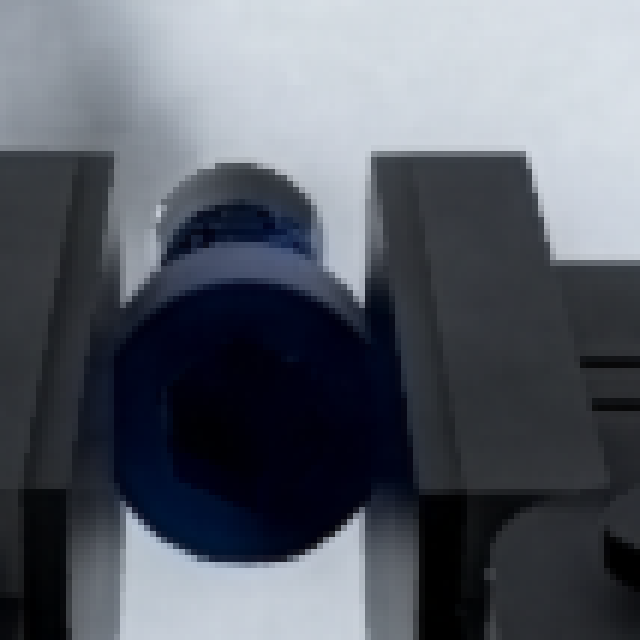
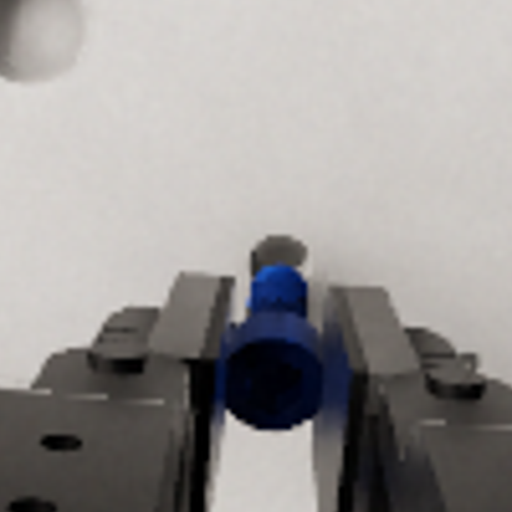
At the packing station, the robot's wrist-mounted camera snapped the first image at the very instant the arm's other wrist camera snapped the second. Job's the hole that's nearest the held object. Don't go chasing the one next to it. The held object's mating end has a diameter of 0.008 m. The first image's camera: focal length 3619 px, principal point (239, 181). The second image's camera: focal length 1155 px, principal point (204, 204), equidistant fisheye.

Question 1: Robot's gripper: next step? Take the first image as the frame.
It's lined up and straight, so push it straight in.
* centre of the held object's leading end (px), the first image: (238, 280)
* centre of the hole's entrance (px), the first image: (236, 248)
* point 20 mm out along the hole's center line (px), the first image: (245, 348)
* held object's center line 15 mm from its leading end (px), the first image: (241, 351)
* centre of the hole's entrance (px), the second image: (280, 264)
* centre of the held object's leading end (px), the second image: (279, 289)
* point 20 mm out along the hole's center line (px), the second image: (275, 319)
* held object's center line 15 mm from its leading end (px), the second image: (276, 337)
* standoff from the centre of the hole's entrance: 9 mm
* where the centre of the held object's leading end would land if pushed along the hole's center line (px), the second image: (281, 267)
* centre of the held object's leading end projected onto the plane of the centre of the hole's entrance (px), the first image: (235, 240)
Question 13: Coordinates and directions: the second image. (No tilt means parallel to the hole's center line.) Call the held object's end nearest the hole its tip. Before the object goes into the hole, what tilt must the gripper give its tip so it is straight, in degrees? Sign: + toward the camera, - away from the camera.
-2°
